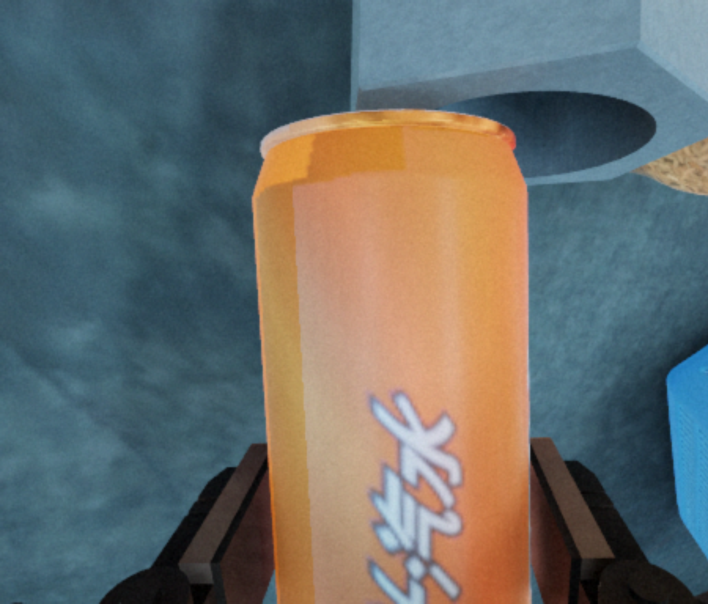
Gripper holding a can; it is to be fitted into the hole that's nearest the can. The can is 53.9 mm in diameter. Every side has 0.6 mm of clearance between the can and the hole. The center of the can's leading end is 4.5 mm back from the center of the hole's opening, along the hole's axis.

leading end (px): (388, 147)
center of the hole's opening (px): (517, 146)
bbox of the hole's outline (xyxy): [394, 90, 656, 178]
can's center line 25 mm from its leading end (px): (393, 271)
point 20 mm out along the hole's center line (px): (515, 235)
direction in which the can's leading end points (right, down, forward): [-0.03, -1.00, -0.09]
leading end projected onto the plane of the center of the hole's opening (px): (389, 125)
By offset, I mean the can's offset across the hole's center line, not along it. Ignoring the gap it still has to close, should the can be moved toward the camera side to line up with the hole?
No
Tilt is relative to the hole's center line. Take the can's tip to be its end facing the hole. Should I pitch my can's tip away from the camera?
Yes.
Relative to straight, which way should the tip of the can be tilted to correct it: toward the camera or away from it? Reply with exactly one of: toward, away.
away
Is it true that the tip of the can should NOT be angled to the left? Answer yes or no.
yes
